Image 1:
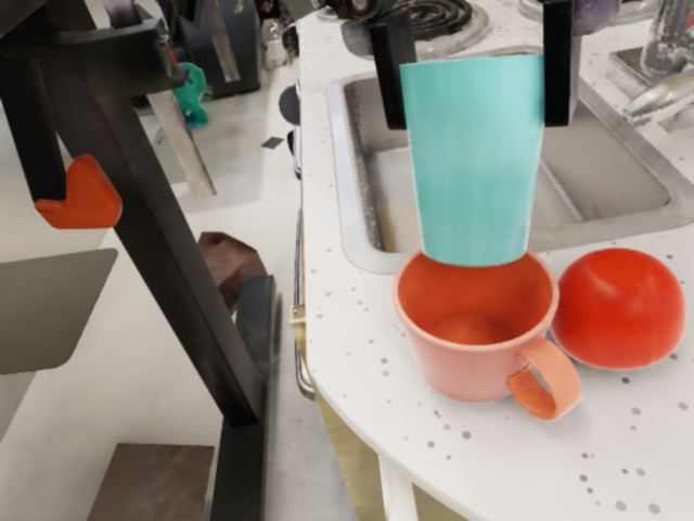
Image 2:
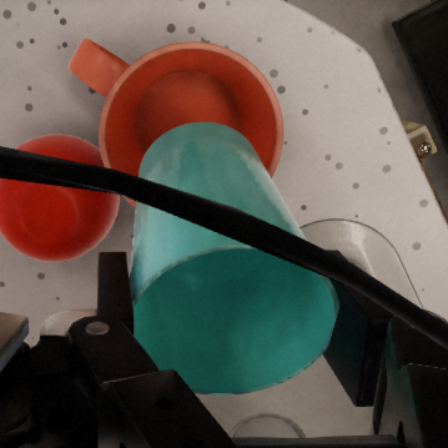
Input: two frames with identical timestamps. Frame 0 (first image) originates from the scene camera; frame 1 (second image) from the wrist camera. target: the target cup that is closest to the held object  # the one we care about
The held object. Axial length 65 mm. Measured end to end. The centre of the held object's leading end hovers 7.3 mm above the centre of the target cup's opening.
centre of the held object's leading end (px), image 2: (198, 173)
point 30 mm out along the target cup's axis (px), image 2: (192, 151)
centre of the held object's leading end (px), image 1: (472, 250)
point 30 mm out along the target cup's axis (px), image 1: (473, 219)
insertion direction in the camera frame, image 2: [0.08, -0.26, 0.96]
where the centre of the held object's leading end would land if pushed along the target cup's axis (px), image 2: (197, 169)
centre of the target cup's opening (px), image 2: (190, 137)
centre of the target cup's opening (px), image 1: (472, 285)
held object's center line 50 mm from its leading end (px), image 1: (474, 108)
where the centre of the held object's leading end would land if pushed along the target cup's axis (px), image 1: (472, 265)

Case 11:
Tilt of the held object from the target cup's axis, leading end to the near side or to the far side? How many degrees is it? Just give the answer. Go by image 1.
near side, 23 deg

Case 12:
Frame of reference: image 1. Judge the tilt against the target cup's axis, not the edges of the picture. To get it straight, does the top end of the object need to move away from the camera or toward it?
Toward

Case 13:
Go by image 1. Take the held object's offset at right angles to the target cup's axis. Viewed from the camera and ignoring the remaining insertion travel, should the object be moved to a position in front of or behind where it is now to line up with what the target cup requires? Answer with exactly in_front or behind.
in_front

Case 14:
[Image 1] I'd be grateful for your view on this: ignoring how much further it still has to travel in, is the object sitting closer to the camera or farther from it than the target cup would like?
farther
